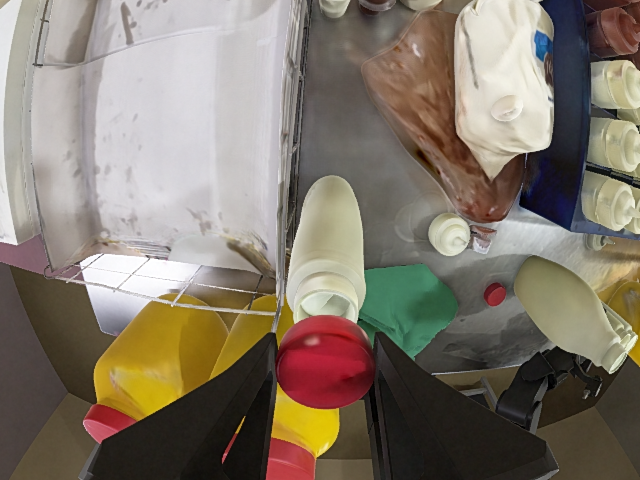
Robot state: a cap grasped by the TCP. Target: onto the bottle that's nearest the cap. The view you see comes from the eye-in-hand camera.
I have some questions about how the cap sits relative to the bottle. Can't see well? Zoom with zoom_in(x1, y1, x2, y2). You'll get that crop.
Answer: zoom_in(210, 290, 390, 470)
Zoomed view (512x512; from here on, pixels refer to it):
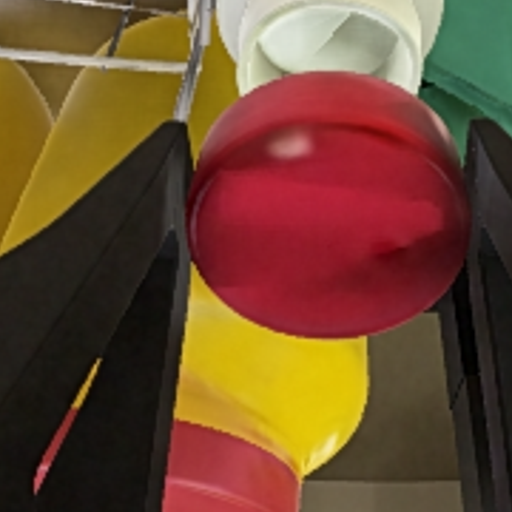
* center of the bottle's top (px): [329, 78]
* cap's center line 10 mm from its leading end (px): [328, 227]

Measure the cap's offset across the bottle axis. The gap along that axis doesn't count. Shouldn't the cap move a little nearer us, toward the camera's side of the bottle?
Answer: No
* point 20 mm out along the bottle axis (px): [328, 153]

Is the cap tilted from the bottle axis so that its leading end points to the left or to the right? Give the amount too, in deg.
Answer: right, 0.3°
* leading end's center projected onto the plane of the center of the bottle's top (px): [329, 68]
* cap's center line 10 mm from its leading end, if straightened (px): [328, 237]
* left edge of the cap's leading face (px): [196, 183]

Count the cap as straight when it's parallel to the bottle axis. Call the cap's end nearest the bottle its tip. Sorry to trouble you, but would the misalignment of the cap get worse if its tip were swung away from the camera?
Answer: Yes
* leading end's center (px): [329, 186]
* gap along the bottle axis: 29.9 mm
